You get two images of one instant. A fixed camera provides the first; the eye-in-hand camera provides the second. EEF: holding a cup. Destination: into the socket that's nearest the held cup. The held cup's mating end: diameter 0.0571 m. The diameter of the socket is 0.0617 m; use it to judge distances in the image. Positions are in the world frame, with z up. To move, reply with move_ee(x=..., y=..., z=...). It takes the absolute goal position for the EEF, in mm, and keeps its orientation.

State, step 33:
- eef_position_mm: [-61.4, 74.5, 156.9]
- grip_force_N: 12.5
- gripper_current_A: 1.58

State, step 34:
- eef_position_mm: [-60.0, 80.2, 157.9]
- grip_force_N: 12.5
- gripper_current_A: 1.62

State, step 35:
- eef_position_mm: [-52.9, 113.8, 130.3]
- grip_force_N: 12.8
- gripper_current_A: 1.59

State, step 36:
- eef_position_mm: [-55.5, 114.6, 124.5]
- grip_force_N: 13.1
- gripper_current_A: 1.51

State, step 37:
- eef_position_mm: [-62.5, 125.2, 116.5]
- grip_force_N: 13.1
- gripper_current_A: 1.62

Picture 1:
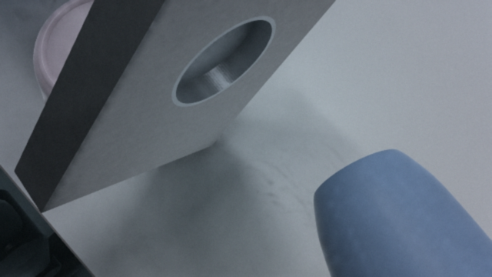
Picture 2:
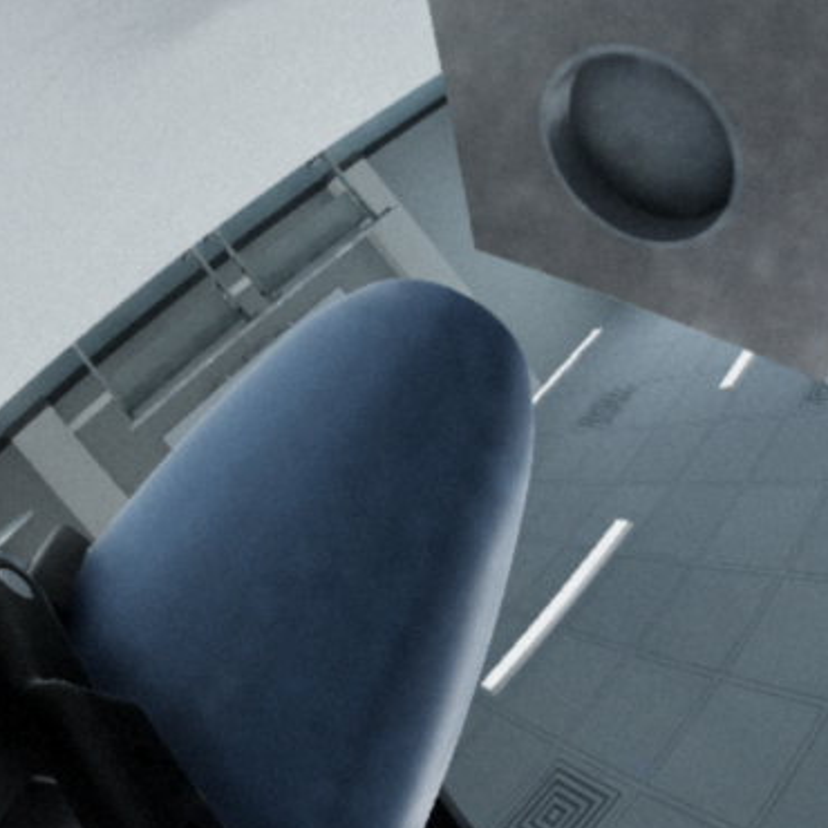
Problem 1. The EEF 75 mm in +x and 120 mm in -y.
move_ee(x=12.5, y=5.2, z=116.5)

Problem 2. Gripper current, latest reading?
1.62 A
